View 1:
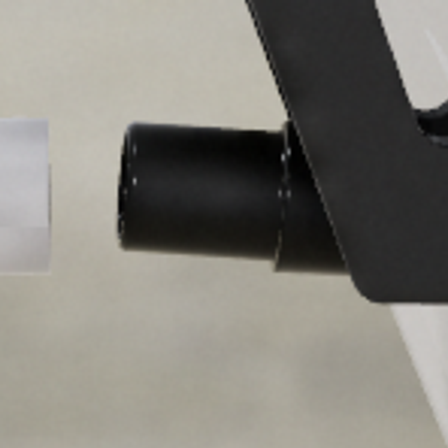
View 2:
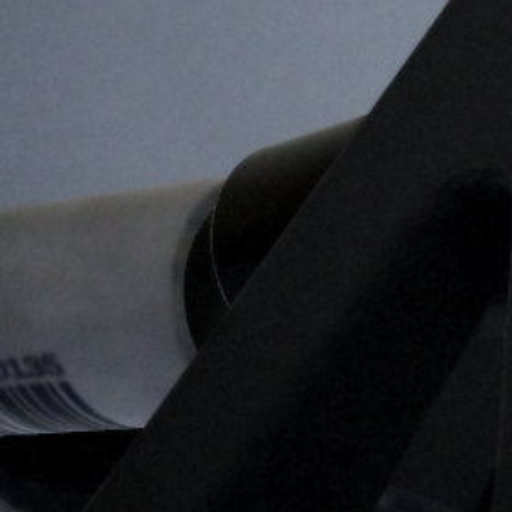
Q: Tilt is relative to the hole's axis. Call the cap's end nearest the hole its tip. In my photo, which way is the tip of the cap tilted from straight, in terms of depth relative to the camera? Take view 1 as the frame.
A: Toward the camera
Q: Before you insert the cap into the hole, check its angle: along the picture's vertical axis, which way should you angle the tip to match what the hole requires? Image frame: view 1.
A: Down
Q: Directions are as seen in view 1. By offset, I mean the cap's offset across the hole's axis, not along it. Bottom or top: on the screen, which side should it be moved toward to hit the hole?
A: bottom
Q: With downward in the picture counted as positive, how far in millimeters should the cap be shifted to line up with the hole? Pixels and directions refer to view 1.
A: +0.7 mm
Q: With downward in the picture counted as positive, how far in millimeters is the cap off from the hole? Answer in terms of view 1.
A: -0.7 mm
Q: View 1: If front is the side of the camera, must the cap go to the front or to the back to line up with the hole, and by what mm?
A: To the front, 4.4 mm.
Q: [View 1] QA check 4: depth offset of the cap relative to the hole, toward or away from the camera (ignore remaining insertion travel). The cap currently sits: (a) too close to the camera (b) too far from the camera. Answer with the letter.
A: b
